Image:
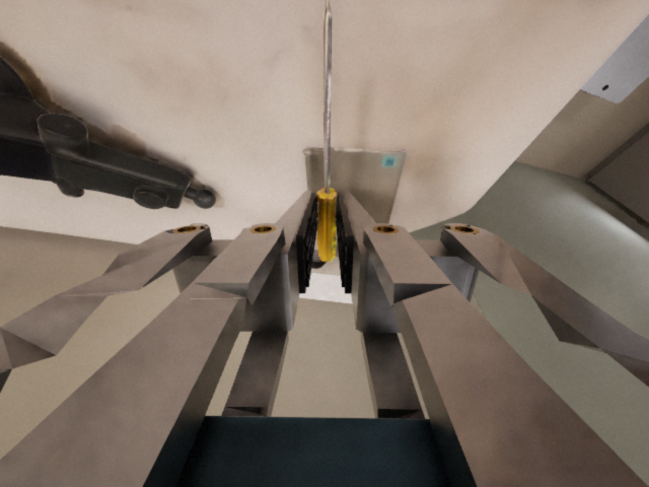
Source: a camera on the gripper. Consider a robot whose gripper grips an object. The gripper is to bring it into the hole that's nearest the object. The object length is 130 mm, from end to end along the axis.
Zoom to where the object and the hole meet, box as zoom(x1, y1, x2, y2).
zoom(280, 180, 390, 290)
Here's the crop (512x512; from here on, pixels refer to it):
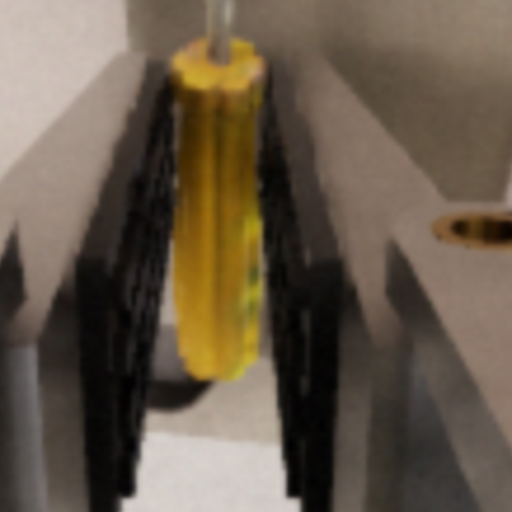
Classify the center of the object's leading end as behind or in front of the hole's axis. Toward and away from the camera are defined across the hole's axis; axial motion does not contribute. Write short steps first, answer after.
Leading end at (218, 357), hole at (161, 365)
Gap along the axis ≈ 3.8 mm
Pushed straight in, it lands at (218, 372)
Its miss has a component of 9.0 px toward the viewer
Scale that way ≈ 4.8 px/mm
Offset = 9.0 / 4.8 = 1.9 mm
Answer: in front
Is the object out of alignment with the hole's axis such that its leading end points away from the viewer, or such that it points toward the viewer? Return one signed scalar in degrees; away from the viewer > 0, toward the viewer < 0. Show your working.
Leading end at (218, 357)
50 mm back along its center line: (218, 110)
If it were straight, that would be at (219, 104)
The difference has a component of 5.8 px toward the viewer
At about 4.94 px/mm, that's 5.8 / 4.94 = 1.2 mm
Its tail end leans asin(1.2 / 50) = 1° that way, so its leading end points away from the viewer
Answer: 1
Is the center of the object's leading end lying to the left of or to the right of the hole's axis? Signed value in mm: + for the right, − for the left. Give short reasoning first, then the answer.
Leading end at (218, 357), hole at (161, 365)
Gap along the axis ≈ 3.8 mm
Pushed straight in, it lands at (218, 372)
Its miss has a component of 56.6 px to the right
Scale that way ≈ 6.13 px/mm
Offset = 56.6 / 6.13 = 9.2 mm
Answer: 9.2
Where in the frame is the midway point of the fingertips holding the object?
(217, 143)
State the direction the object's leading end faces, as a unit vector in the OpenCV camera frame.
[0.01, 0.66, 0.75]
